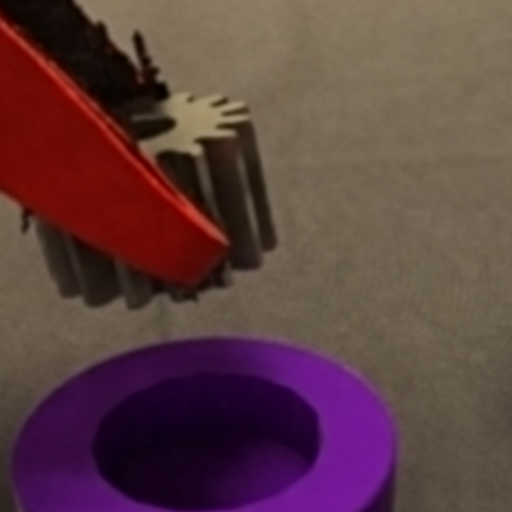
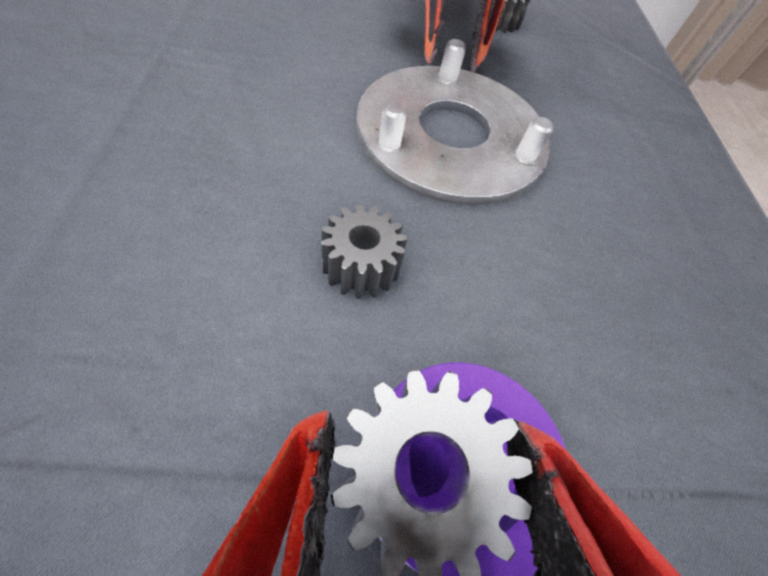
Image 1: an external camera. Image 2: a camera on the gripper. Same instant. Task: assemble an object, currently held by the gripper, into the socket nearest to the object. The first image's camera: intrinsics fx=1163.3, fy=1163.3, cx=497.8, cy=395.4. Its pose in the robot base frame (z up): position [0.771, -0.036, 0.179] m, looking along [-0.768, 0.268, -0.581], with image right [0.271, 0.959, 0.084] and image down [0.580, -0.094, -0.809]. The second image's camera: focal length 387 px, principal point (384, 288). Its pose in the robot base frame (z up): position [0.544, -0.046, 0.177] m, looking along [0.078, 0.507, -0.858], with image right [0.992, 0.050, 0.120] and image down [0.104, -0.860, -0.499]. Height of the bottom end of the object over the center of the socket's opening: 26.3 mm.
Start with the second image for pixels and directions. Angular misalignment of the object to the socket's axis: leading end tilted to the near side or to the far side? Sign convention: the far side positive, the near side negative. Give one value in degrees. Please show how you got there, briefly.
Leading end at (421, 465)
20 mm back along its center line: (429, 469)
If it were straight, that would be at (439, 455)
The difference has a component of 14.0 px to the near side
At about 4.36 px/mm, that's 14.0 / 4.36 = 3.2 mm
Its rear end leans asin(3.2 / 20) = 9° that way, so its leading end points to the far side
=> 9

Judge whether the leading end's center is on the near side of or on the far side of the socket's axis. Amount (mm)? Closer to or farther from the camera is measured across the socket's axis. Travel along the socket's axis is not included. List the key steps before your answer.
The second image: leading end at (421, 465), socket at (472, 463)
The first image: leading end at (167, 258), socket at (209, 437)
Let g be the gap along the axis, d the offset away from the second image's camera, and s the offset downward in the second image
s ≈ -4.7 mm
In the second image it looks -13.0 mm out along the axis: 0.33 g + 0.94 d + 0.05 s = -13.0
In the first image it looks 34.7 mm out along the axis: 0.79 g - 0.55 d - 0.26 s = 34.7
Solving: g = 26.5 mm, d = -22.9 mm
=> Near side, 22.9 mm

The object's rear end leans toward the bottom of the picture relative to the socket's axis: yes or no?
Yes

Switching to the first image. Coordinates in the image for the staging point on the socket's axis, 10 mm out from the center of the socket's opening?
(206, 394)

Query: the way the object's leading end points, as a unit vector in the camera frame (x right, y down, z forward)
[0.09, 0.85, 0.52]

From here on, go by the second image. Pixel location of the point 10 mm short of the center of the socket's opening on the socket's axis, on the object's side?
(482, 459)

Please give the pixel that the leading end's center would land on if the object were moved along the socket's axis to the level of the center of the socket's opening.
(404, 473)

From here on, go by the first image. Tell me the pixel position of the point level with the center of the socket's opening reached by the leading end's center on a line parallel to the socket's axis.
(177, 371)
